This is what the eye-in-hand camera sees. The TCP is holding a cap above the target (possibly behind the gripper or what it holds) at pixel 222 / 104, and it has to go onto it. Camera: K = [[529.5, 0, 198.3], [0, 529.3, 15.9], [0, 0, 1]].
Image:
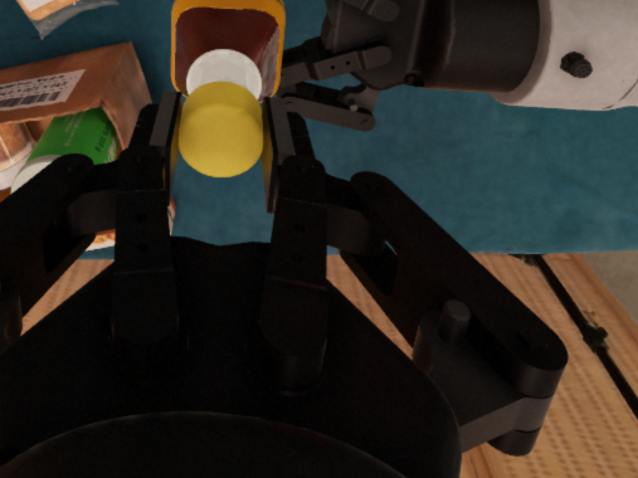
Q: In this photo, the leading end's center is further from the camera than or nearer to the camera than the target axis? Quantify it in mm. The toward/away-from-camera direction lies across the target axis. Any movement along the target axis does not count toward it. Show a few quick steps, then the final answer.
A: Leading end at x=221, y=117, target at x=222, y=104
Gap along the axis ≈ 13.2 mm
Pushed straight on, it lands at x=222, y=99
Its miss has a component of 4.4 px nearer to the camera
Scale that way ≈ 2.17 px/mm
Offset = 4.4 / 2.17 = 2.0 mm
So: 2.0 mm nearer
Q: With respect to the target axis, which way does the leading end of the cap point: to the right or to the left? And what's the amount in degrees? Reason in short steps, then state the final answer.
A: Leading end at x=221, y=117
10 mm back along its center line: x=220, y=131
If it were straight, that would be at x=220, y=131
The difference has a component of 0.0 px to the right
At about 2.76 px/mm, that's 0.0 / 2.76 = 0.0 mm
Its back end leans asin(0.0 / 10) = 0° that way
So: 0 degrees
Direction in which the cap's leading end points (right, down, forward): [0.07, -0.35, 0.93]
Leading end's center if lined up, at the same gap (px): x=221, y=121
